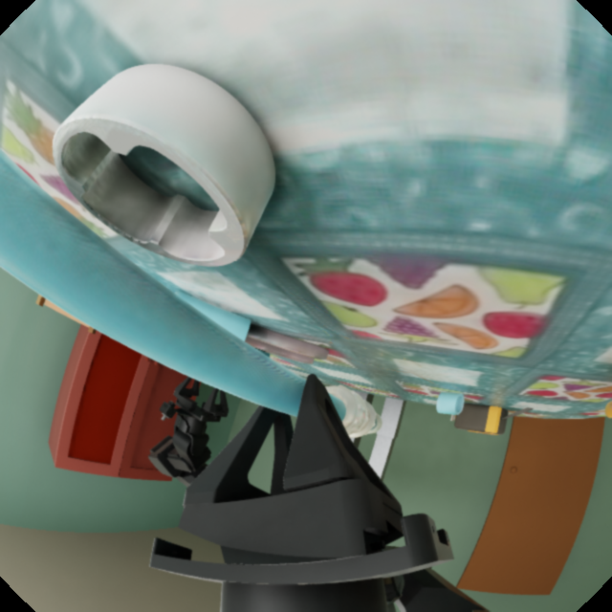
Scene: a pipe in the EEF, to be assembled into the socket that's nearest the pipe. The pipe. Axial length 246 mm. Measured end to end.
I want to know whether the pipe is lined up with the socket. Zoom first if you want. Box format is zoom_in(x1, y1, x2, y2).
zoom_in(270, 370, 370, 470)
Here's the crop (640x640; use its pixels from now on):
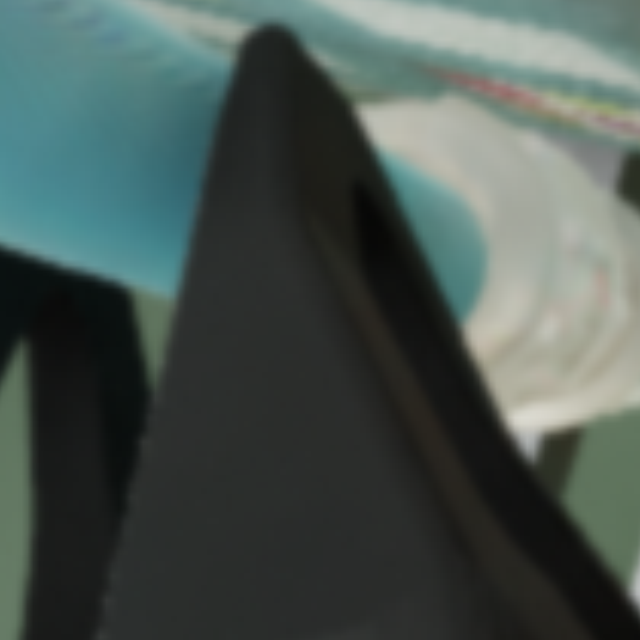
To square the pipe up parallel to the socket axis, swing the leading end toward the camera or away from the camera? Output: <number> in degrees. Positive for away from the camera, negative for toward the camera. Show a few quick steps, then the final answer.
Leading end at (400, 267)
50 mm back along its center line: (184, 171)
If it were straight, that would be at (235, 198)
The difference has a component of 59.4 px away from the camera
At about 10.81 px/mm, that's 59.4 / 10.81 = 5.5 mm
Its back end leans asin(5.5 / 50) = 6° that way, so its leading end points toward the camera
Answer: 6
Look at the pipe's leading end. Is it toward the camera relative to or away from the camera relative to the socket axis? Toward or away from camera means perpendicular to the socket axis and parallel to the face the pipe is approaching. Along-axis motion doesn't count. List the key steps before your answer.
Leading end at (400, 267), socket at (397, 243)
Gap along the axis ≈ 8.3 mm
Pushed straight in, it lands at (420, 276)
Its miss has a component of 34.9 px toward the camera
Scale that way ≈ 8.35 px/mm
Offset = 34.9 / 8.35 = 4.2 mm
Answer: Toward
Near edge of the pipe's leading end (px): (483, 303)
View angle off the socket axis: 18 degrees
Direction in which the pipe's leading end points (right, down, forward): [0.45, 0.48, 0.75]
